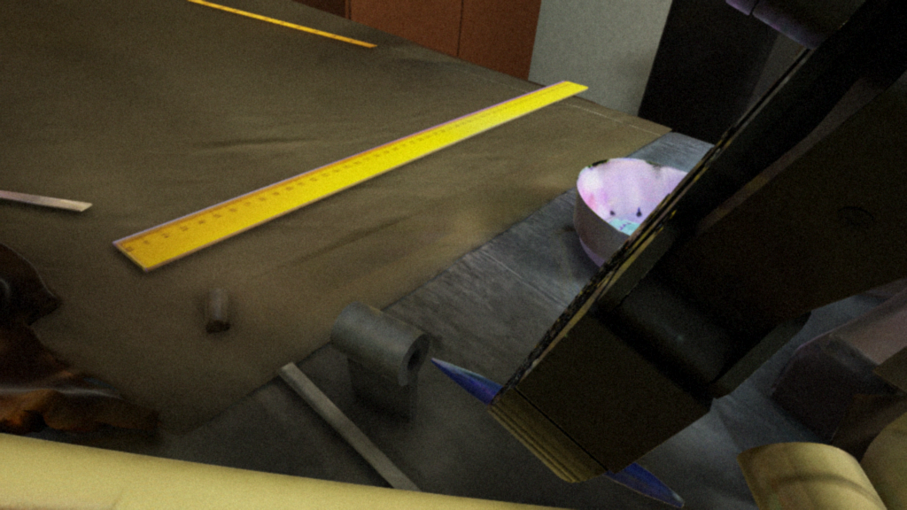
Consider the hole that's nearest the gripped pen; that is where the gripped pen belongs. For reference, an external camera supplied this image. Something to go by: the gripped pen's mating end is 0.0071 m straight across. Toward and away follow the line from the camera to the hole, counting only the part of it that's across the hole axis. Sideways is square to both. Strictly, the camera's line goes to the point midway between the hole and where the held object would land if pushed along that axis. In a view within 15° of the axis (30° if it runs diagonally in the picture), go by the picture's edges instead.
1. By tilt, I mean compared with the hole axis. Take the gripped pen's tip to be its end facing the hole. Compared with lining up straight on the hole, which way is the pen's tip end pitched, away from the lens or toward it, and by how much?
Away from the lens, 2.5°
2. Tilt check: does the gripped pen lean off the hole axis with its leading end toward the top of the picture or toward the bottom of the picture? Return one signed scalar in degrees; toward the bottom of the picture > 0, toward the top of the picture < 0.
-2.6
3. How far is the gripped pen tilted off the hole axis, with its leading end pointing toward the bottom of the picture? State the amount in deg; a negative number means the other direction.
-2.6
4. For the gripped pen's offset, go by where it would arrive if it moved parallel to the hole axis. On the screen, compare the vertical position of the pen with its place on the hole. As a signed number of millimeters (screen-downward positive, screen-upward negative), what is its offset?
-2.8 mm
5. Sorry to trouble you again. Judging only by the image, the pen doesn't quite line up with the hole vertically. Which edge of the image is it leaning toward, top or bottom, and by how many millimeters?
Top, 2.8 mm
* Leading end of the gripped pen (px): (431, 359)
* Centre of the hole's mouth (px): (414, 359)
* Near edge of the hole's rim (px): (410, 357)
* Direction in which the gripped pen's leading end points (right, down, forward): [-0.82, -0.38, 0.42]
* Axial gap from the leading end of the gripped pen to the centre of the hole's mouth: 6.3 mm
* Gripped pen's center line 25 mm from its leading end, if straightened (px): (495, 392)
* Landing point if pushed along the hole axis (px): (416, 351)
